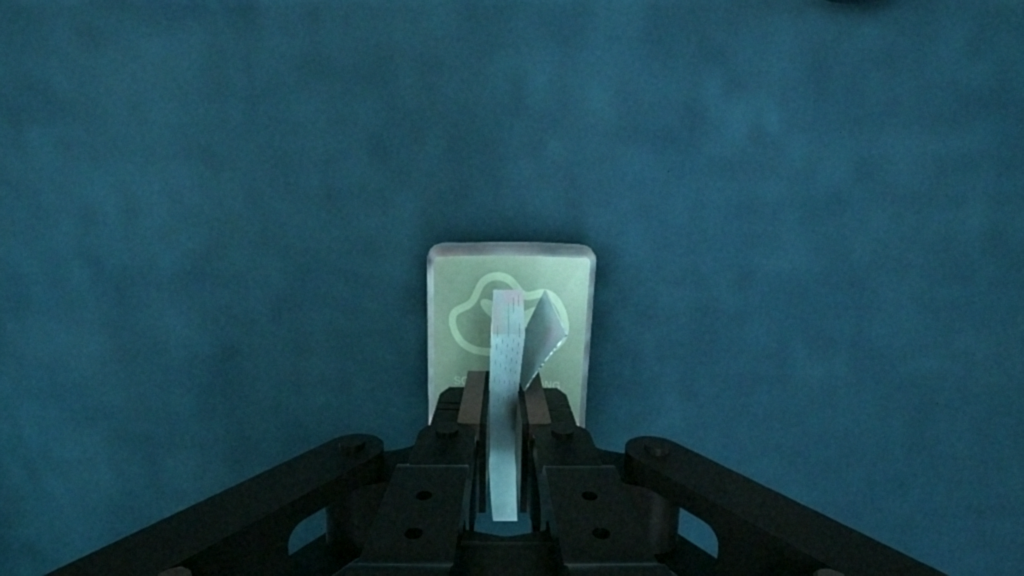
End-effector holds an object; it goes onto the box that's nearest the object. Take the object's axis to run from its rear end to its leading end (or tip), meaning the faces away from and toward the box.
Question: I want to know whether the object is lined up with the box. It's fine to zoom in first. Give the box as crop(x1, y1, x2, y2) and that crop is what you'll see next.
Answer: crop(240, 76, 740, 576)
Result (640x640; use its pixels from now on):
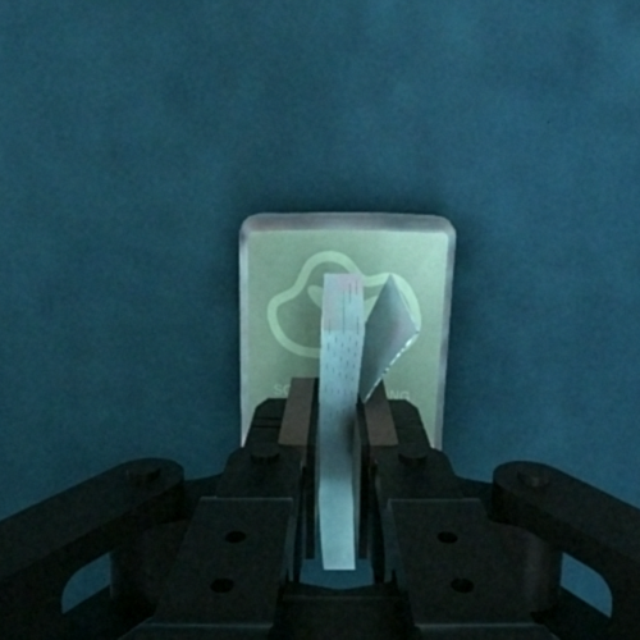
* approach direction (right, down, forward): [-0.01, -0.21, 0.98]
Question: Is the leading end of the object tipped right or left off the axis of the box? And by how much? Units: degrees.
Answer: 0°
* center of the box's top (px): (344, 371)
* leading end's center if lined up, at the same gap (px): (345, 394)
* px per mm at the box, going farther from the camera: 3.7
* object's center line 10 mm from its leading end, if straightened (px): (346, 421)
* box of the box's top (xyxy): [245, 227, 448, 502]
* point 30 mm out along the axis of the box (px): (345, 419)
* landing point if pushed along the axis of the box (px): (345, 379)
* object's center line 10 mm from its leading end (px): (346, 435)
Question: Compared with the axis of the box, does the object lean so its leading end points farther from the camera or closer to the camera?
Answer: closer
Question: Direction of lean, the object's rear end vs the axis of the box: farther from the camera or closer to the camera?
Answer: farther
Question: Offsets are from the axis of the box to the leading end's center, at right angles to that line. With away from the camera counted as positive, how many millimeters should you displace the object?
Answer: -2 mm
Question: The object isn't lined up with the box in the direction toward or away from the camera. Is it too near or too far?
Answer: Too far
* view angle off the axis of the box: 20°
